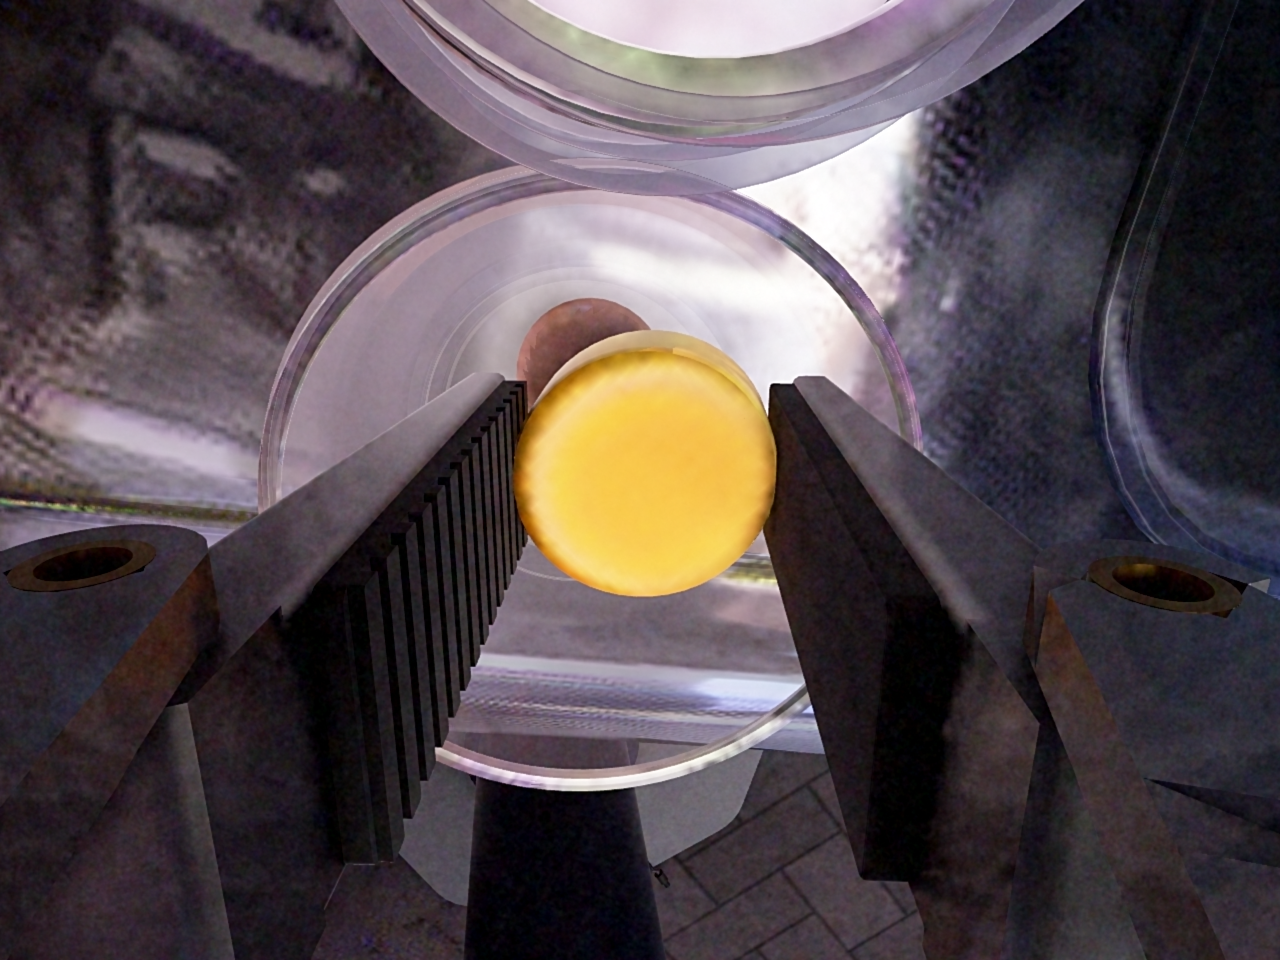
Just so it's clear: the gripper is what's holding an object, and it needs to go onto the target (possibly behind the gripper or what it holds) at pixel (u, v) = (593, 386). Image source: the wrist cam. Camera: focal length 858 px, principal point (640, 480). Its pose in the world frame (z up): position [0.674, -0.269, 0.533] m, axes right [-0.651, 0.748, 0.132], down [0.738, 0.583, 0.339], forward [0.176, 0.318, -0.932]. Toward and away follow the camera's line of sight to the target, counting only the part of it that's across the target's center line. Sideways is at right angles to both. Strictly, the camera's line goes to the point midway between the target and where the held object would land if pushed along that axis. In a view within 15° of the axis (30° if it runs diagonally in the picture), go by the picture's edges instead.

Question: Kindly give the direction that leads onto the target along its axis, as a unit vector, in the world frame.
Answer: [0.00, 0.00, -1.00]

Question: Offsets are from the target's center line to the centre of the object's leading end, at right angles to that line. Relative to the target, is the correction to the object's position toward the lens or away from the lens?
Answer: Toward the lens

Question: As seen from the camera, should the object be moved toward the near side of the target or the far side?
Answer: near

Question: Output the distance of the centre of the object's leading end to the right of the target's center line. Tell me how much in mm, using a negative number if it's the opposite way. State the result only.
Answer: 3.9

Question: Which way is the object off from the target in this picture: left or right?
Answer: right

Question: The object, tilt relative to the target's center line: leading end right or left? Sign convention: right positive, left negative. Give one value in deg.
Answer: 7.9

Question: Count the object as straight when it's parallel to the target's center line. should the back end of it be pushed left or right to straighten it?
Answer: right

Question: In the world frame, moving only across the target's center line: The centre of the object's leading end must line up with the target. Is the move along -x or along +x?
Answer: +x

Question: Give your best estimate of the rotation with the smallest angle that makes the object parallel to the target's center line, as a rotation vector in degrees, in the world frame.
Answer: [-6, -6, 0]

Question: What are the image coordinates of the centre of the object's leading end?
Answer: (647, 447)

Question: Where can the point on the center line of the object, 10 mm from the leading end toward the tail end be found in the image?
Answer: (646, 472)

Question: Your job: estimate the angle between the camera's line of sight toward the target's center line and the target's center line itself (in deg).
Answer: 14.4 degrees

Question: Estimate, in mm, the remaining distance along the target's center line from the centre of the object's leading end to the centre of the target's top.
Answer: Can't tell exactly when looking along the axis: probably 17 to 32 mm. A look from the side would help.

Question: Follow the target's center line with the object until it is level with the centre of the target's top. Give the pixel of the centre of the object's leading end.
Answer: (626, 403)

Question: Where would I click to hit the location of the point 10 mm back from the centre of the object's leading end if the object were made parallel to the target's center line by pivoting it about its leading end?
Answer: (658, 471)
